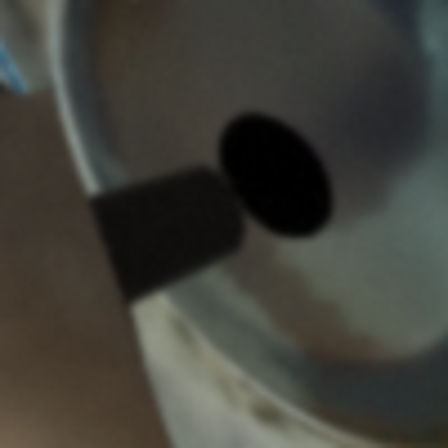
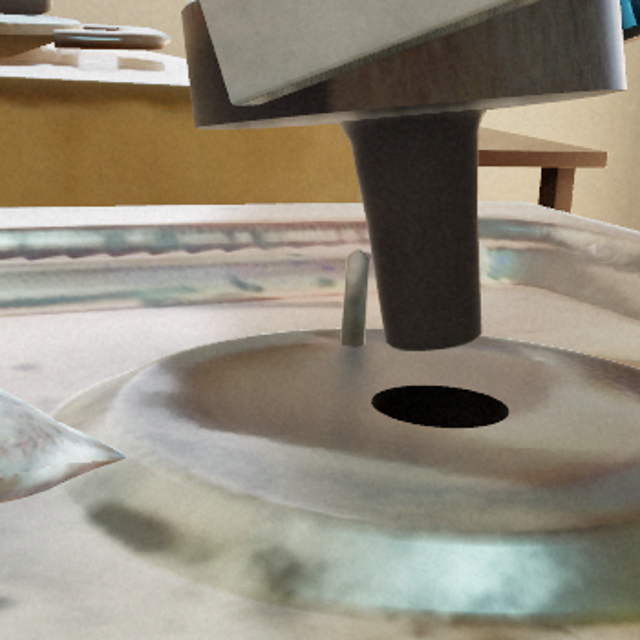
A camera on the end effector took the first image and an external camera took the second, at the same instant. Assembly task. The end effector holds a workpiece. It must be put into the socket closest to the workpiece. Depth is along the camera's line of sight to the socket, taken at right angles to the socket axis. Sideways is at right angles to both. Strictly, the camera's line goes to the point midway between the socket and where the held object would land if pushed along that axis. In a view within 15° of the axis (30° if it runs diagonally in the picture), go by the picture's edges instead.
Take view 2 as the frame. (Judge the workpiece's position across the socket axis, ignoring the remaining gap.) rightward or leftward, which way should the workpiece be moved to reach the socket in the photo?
rightward
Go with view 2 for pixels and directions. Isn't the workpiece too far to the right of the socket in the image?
No
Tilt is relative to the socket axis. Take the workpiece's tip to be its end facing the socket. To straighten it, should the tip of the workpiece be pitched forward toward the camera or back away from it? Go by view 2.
The tip should be pitched back away from the camera.
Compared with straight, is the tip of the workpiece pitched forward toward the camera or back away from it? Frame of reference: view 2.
The tip is pitched forward toward the camera.
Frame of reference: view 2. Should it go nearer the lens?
No
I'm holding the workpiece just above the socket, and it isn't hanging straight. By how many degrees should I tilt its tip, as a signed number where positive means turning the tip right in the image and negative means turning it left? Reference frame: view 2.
-10°
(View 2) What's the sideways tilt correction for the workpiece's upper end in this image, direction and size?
Right, 10°
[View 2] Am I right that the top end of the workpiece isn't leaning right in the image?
Yes
